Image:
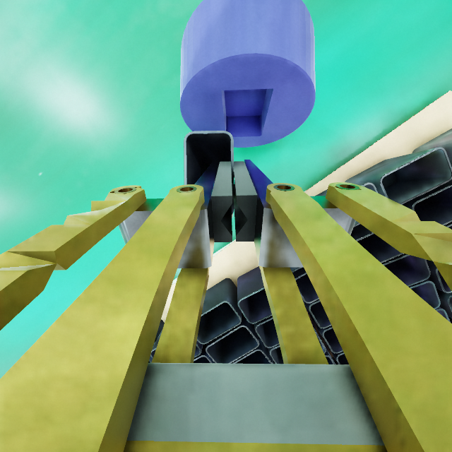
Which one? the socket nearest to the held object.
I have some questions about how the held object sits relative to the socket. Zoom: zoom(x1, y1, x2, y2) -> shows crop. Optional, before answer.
zoom(130, 0, 380, 250)
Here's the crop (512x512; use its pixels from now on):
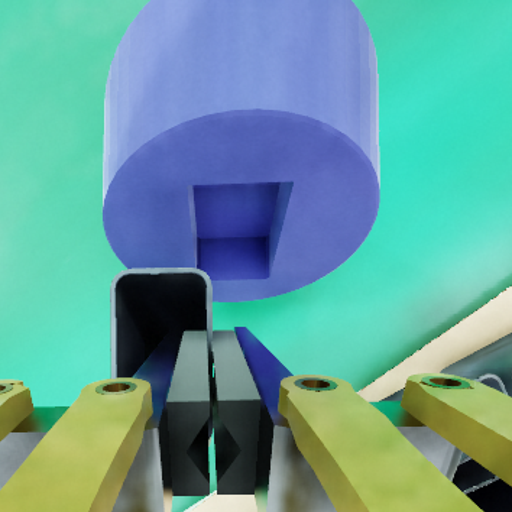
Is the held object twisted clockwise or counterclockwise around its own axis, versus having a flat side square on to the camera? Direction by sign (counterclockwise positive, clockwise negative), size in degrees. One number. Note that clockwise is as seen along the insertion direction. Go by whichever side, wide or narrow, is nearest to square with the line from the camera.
5
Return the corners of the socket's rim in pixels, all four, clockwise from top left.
x=186, y=185, x=294, y=181, x=269, y=279, x=196, y=280
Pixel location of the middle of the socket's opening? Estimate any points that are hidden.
x=235, y=241
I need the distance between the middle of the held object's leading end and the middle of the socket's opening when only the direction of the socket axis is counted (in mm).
27.1 mm
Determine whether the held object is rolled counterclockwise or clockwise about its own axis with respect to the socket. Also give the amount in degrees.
clockwise, 2°
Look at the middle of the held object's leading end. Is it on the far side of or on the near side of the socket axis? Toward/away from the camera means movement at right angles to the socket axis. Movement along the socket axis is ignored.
near side
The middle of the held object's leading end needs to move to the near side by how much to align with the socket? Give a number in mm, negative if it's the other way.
-3.7
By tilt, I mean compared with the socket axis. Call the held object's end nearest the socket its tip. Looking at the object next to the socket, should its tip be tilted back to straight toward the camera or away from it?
Its tip should be tilted back away from the camera.
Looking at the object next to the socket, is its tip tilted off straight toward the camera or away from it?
Its tip is tilted off toward the camera.
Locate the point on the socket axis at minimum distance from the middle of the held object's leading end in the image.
x=235, y=311
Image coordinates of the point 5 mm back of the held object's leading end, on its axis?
x=169, y=319
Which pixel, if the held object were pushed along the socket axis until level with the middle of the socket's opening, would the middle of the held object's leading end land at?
x=170, y=234
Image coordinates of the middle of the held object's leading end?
x=169, y=306
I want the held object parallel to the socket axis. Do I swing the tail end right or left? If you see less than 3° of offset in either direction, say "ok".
ok
